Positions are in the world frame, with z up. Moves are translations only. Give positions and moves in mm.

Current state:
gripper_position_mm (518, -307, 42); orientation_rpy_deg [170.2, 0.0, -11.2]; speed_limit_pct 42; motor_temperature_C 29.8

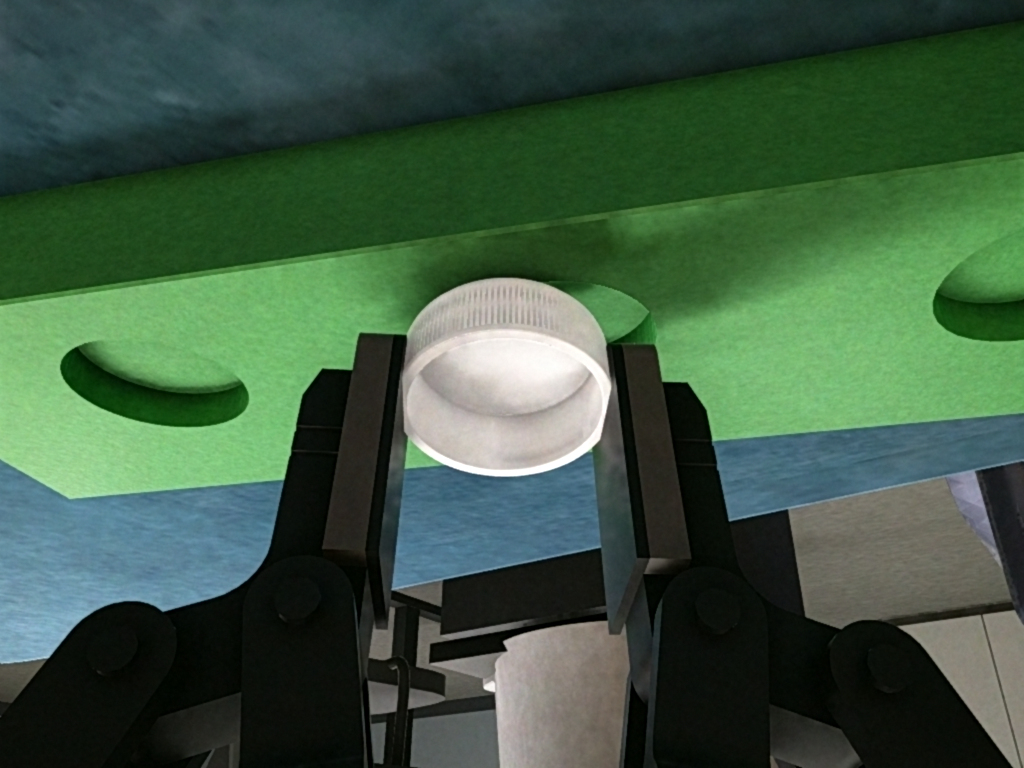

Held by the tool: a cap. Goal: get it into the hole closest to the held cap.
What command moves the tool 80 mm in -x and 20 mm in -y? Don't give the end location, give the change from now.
(-80, -20, 0)
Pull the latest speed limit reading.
42%
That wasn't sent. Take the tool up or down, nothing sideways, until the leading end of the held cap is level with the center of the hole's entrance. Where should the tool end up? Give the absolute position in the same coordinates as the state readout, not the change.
(518, -307, 36)
